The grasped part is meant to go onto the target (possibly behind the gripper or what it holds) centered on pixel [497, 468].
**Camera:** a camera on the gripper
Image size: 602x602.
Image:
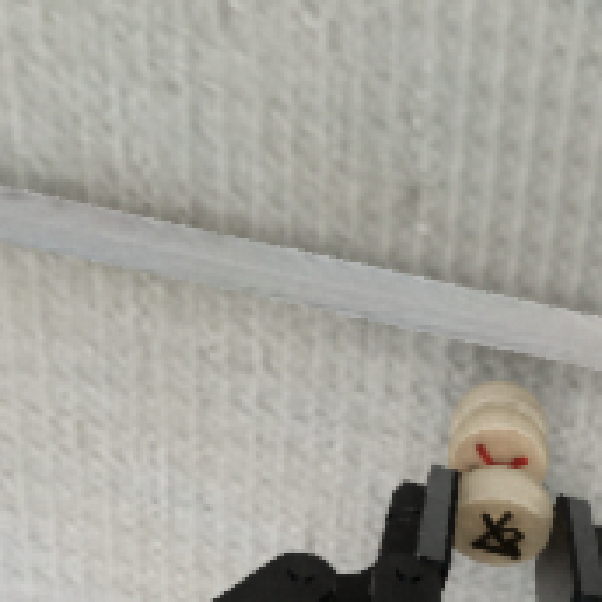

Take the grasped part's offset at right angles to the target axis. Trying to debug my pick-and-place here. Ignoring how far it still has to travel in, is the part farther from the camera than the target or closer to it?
Farther
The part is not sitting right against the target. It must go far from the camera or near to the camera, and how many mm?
Near to the camera, by 3.0 mm.
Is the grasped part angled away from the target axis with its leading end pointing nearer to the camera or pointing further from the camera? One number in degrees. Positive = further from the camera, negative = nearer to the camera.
-13
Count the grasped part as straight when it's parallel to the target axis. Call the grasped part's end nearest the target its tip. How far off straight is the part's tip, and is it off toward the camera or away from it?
13°, toward the camera
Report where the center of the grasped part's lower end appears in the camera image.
(500, 499)
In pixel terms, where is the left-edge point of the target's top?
(449, 467)
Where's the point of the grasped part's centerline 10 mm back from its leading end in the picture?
(497, 531)
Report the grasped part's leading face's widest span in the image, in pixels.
100 px
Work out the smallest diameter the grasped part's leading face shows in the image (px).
70 px
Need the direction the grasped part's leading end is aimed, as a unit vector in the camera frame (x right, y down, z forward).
[0.06, -0.62, 0.78]
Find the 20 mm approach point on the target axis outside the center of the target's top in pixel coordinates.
(496, 515)
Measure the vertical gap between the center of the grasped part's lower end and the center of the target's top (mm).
8.8 mm
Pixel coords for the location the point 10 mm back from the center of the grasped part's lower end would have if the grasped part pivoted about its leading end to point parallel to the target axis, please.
(499, 523)
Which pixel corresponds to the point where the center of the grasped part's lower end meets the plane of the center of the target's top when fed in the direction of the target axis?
(501, 479)
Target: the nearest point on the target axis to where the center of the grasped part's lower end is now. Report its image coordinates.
(497, 488)
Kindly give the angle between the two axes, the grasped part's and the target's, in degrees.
13 degrees
